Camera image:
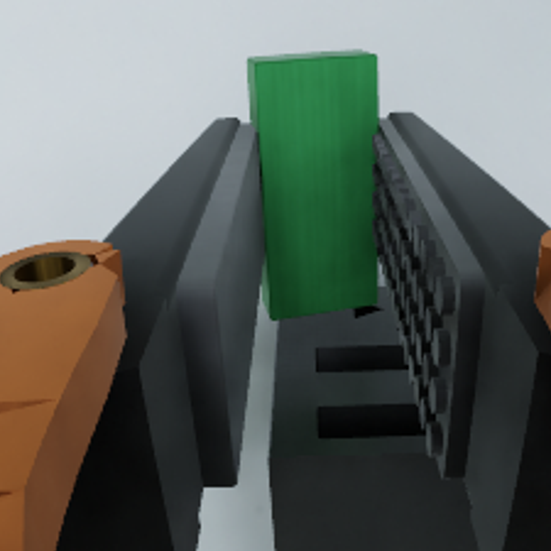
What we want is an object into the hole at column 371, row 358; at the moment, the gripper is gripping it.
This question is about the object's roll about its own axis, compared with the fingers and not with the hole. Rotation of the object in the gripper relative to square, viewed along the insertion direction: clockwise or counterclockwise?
Counterclockwise
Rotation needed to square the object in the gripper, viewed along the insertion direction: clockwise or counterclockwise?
Clockwise
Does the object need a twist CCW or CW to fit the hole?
It needs a 15° twist CW.
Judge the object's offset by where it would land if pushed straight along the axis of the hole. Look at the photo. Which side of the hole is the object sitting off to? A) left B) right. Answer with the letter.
A
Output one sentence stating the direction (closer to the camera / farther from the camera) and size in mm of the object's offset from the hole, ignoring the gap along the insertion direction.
The object is 3.2 mm farther from the camera.
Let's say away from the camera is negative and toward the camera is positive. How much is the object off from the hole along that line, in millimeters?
-3.2 mm
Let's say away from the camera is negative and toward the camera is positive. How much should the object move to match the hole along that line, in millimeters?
+3.2 mm
